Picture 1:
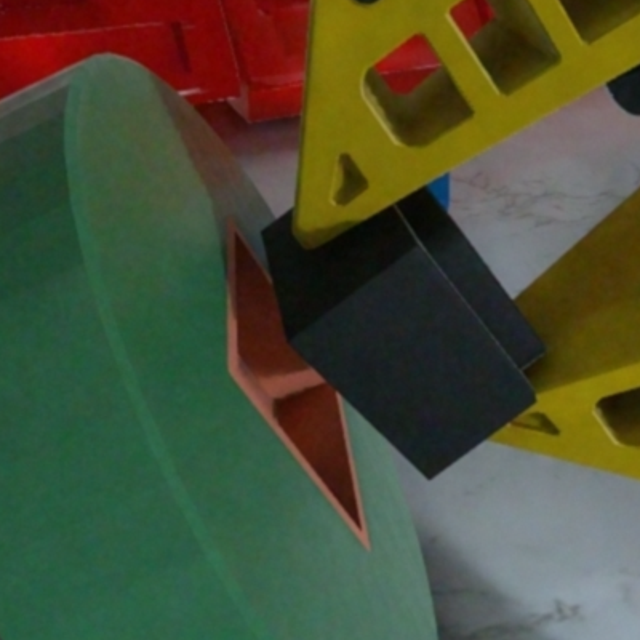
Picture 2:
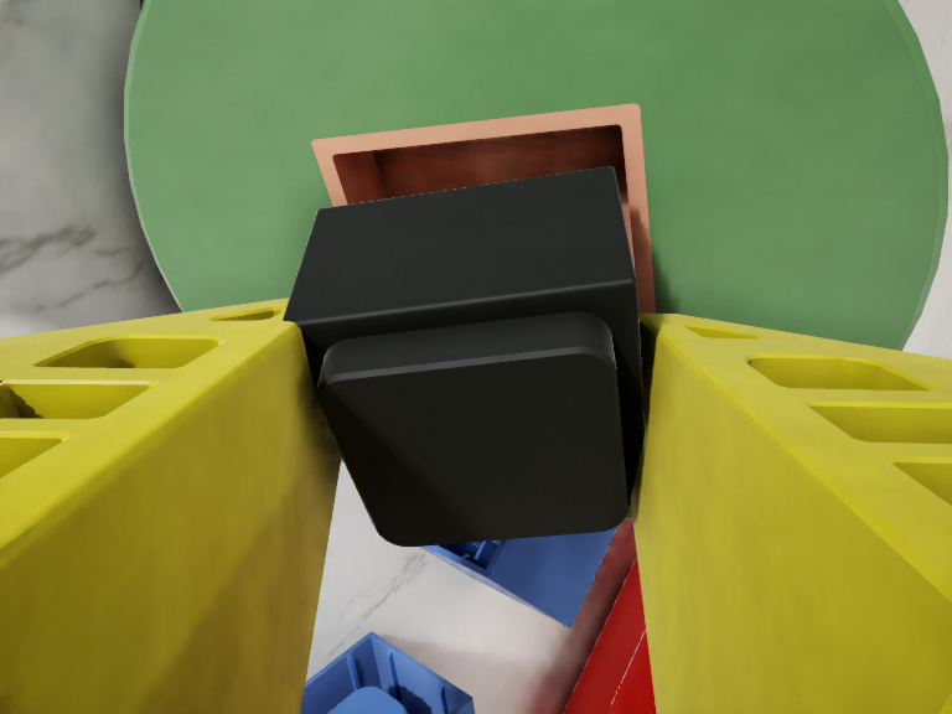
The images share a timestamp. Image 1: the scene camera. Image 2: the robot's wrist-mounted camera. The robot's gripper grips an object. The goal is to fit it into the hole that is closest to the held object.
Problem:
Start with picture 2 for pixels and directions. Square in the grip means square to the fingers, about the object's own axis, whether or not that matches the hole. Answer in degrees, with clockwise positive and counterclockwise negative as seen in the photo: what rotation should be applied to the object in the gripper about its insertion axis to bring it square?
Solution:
+10°
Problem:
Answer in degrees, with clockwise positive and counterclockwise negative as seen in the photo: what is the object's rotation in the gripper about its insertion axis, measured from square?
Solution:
-10°
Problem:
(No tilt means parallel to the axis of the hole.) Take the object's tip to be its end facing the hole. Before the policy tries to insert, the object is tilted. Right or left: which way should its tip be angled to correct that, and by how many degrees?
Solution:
Right, 11 degrees
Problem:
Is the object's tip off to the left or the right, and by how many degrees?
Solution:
The left, 11°
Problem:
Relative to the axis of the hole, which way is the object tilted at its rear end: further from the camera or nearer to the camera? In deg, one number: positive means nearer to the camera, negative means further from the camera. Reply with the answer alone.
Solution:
0
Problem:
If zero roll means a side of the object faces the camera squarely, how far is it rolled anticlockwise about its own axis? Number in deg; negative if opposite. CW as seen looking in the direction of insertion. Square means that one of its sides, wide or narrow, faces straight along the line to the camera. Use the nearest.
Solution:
11
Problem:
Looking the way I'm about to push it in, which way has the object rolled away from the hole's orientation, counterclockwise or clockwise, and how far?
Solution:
Clockwise, 2°.
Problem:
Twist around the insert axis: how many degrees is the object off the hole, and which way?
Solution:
2°, clockwise
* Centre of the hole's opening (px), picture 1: [296, 375]
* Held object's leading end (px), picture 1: [340, 351]
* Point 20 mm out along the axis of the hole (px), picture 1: [421, 316]
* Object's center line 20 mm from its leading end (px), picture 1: [452, 267]
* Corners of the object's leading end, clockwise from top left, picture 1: [259, 230], [377, 356], [430, 482], [285, 342]
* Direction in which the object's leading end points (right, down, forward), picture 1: [-0.80, 0.60, 0.04]
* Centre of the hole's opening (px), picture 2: [496, 268]
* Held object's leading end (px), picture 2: [487, 303]
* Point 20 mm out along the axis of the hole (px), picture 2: [458, 372]
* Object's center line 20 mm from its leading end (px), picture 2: [483, 432]
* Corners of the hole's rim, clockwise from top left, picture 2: [331, 154], [621, 123], [644, 370], [404, 374]
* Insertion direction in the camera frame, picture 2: [0.22, -0.63, 0.75]
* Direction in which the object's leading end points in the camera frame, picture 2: [0.03, -0.68, 0.73]
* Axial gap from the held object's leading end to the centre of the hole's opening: 7.4 mm
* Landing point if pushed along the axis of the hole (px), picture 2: [499, 269]
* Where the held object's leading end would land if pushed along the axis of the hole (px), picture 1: [294, 373]
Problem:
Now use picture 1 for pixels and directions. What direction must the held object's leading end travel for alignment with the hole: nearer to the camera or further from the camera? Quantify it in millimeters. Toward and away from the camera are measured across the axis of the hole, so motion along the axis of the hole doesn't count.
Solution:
Further, 0.1 mm
